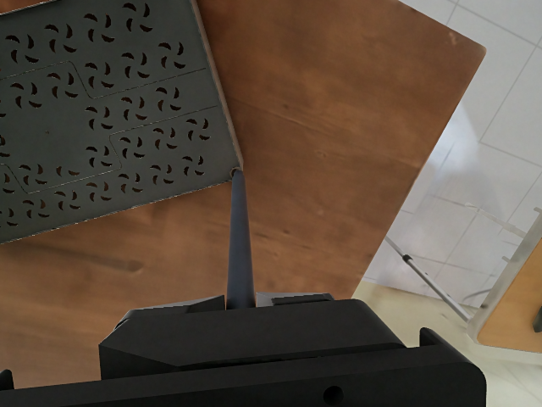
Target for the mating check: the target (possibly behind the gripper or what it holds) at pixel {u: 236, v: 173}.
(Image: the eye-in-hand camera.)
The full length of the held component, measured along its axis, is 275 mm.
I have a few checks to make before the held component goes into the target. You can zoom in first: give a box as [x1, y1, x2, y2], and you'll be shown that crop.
[180, 140, 280, 240]
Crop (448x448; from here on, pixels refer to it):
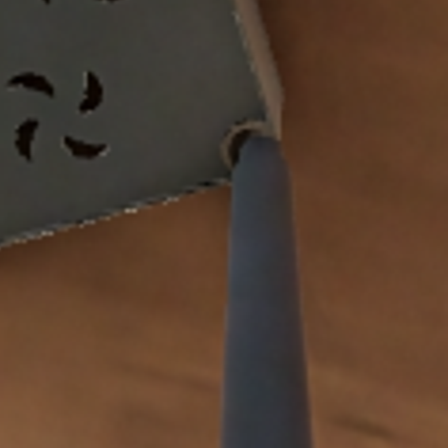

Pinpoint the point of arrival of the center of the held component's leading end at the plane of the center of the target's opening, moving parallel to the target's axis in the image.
(262, 156)

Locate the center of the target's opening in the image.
(251, 151)

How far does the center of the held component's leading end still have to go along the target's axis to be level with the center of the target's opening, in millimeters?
Hard to tell at this size: about 0 to 28 mm. A closer look would settle it.

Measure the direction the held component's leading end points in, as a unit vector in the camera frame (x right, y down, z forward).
[-0.11, -0.40, 0.91]

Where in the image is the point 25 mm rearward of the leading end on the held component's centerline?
(262, 186)

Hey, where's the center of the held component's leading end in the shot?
(262, 156)

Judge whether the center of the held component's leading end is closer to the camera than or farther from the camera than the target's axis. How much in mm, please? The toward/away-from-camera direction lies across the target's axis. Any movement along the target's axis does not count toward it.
1.5 mm farther
